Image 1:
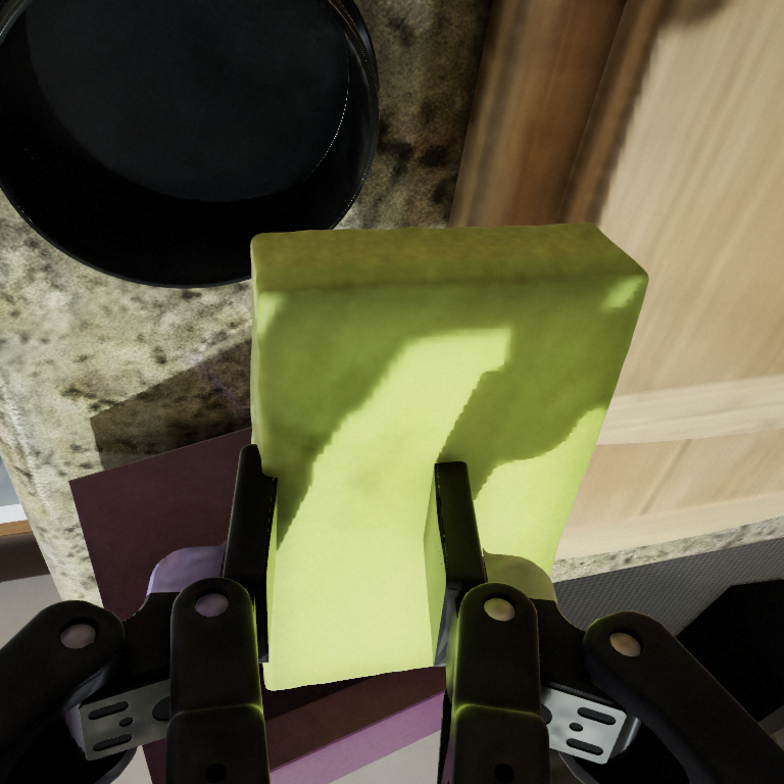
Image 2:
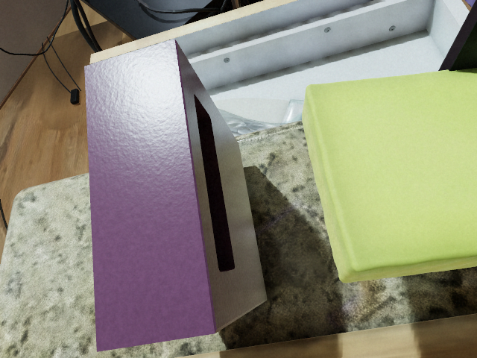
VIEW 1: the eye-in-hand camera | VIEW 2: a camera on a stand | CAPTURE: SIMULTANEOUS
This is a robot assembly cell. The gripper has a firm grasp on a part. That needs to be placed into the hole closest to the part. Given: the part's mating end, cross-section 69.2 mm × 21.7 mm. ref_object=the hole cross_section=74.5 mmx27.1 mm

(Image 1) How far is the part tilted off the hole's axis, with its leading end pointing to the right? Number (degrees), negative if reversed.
+2.3
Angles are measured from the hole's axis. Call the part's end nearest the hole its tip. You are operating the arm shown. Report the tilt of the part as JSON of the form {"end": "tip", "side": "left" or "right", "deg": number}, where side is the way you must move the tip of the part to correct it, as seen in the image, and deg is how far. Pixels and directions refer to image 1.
{"end": "tip", "side": "left", "deg": 2.3}
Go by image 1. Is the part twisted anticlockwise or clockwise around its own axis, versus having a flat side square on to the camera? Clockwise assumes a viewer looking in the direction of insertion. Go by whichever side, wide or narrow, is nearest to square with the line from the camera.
anticlockwise
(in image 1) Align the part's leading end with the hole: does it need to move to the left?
yes
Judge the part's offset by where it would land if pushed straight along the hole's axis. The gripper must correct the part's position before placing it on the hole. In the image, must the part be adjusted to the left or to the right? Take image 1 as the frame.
To the left
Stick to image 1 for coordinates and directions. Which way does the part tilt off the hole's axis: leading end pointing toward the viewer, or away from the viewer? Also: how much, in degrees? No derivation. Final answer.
toward, 9.9°
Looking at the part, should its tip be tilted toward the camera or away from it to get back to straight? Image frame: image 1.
away
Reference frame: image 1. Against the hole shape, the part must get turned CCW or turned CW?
CCW
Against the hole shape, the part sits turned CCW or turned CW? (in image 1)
CW
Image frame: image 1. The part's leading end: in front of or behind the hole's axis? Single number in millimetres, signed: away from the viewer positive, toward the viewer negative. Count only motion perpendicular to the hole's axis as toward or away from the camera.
-9
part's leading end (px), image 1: x=393, y=639
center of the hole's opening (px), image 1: x=313, y=655
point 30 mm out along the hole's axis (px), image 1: x=316, y=612
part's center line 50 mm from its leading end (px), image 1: x=413, y=507
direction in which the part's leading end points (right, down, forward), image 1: [-0.09, 0.78, 0.62]
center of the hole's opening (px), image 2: x=214, y=182
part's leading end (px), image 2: x=318, y=178
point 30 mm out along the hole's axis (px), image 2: x=283, y=166
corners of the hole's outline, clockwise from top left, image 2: x=192, y=90, x=210, y=117, x=235, y=271, x=219, y=271
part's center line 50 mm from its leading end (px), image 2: x=465, y=161
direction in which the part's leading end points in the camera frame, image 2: [-0.99, 0.12, 0.02]
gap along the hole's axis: 41 mm
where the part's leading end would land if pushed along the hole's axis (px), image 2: x=204, y=203
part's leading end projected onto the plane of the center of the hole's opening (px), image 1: x=378, y=697
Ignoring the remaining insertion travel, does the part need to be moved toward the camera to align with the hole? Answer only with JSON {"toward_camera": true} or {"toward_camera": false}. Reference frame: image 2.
{"toward_camera": false}
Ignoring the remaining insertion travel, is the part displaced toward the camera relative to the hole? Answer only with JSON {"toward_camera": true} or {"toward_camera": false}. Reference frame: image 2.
{"toward_camera": true}
